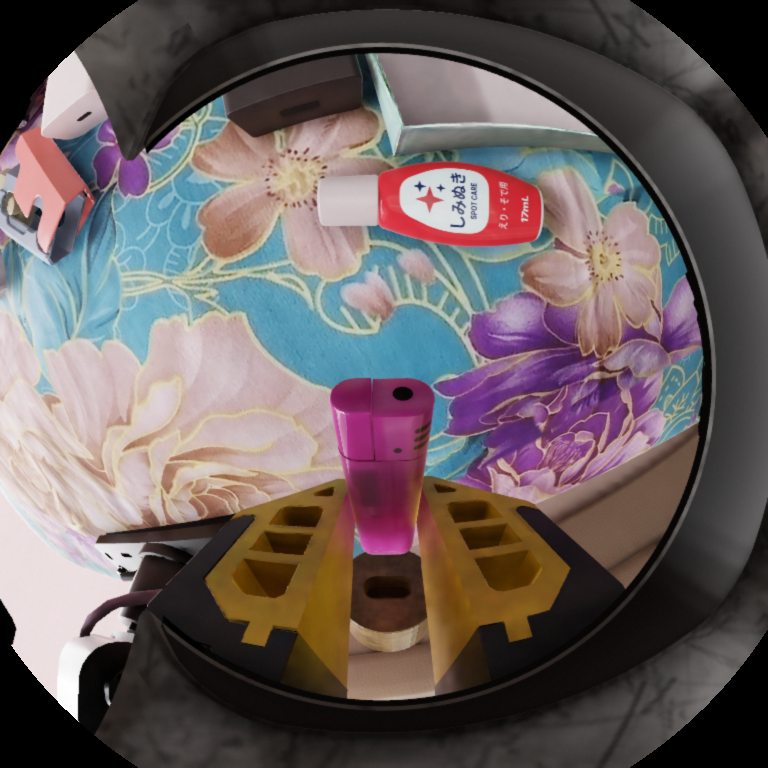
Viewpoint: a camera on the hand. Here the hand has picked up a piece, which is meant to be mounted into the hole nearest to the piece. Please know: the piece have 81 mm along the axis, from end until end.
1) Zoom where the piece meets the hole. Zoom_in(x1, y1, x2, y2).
zoom_in(240, 350, 570, 680)
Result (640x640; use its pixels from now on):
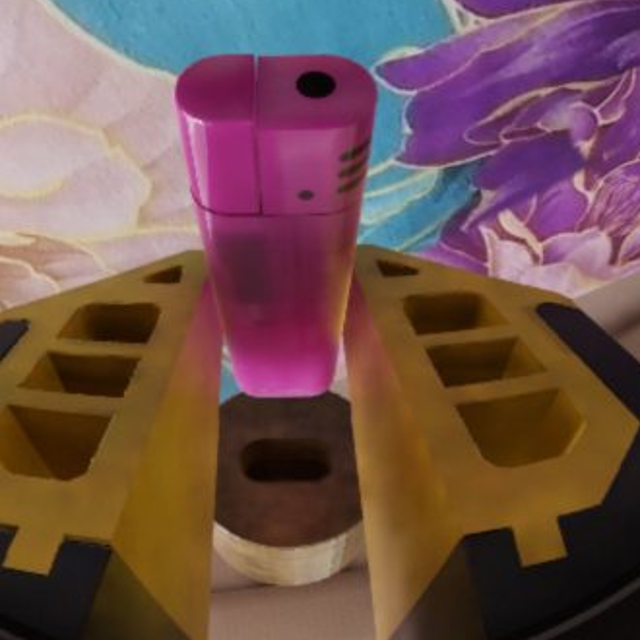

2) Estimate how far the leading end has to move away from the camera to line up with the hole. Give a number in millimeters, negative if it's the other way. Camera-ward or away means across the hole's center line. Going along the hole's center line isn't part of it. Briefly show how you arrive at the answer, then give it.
Leading end at (284, 374), hole at (286, 459)
Gap along the axis ≈ 20.7 mm
Pushed straight in, it lands at (286, 422)
Its miss has a component of 37.3 px away from the camera
Scale that way ≈ 3.79 px/mm
Offset = 37.3 / 3.79 = 9.8 mm
So: -9.8

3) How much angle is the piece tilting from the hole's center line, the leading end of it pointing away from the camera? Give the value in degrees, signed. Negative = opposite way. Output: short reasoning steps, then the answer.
If it were straight, the piece would be seen about 33° from end-on
It's seen about 19° from end-on
Its tail end leans 33 - 19 = 14° towards the camera, so its leading end points away from the camera
So: 14

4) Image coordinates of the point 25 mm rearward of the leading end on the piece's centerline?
(282, 326)

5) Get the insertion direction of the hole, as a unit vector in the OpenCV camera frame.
[0.03, 0.89, 0.46]

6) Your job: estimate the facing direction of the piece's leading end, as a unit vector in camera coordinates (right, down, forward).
[0.02, 0.75, 0.66]
